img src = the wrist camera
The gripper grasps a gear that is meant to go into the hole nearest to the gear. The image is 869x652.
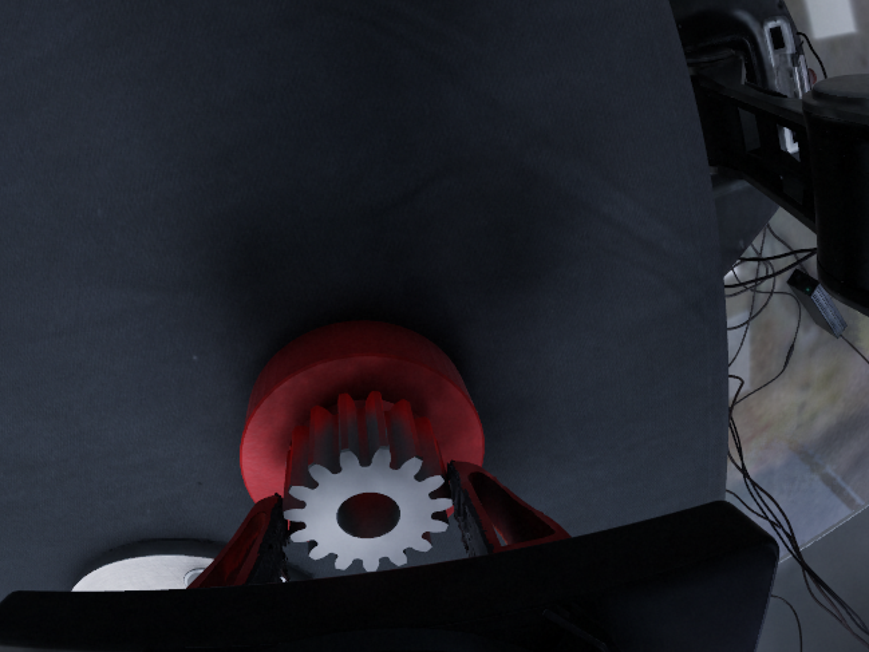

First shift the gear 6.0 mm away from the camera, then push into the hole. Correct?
Yes. It's already straight, so go ahead.

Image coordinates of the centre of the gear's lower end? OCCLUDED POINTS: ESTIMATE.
[363, 454]

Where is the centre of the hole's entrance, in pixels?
[363, 465]

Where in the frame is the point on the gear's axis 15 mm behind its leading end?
[366, 489]

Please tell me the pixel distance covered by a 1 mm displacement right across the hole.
3.4

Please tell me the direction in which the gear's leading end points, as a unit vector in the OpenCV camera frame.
[-0.02, -0.47, 0.88]

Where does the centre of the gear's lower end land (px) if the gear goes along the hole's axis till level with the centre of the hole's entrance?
[362, 448]
